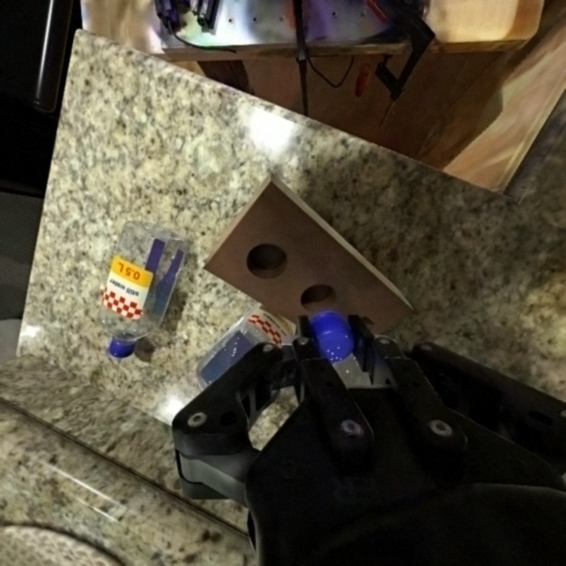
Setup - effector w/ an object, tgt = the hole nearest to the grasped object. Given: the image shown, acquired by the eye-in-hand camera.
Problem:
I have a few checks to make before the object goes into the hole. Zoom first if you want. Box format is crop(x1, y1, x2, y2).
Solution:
crop(250, 260, 380, 390)
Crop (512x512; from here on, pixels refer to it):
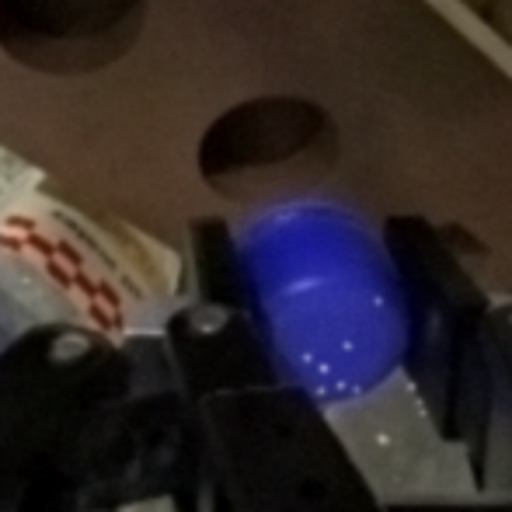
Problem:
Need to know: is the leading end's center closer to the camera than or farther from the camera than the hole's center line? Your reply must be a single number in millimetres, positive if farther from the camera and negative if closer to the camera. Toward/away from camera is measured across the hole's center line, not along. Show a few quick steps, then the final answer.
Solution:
Leading end at [301, 261], hole at [269, 153]
Gap along the axis ≈ 38.5 mm
Pushed straight in, it lands at [267, 133]
Its miss has a component of 20.3 px closer to the camera
Scale that way ≈ 3.43 px/mm
Offset = 20.3 / 3.43 = 5.9 mm
Answer: -5.9
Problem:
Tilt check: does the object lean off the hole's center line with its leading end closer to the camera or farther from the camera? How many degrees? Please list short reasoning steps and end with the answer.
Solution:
If it were straight, the object would be seen about 48° from end-on
It's seen about 40° from end-on
Its back end leans 48 - 40 = 8° closer to the camera, so its leading end points farther from the camera
Answer: 8° farther
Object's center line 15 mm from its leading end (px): [316, 316]
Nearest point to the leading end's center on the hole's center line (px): [303, 282]
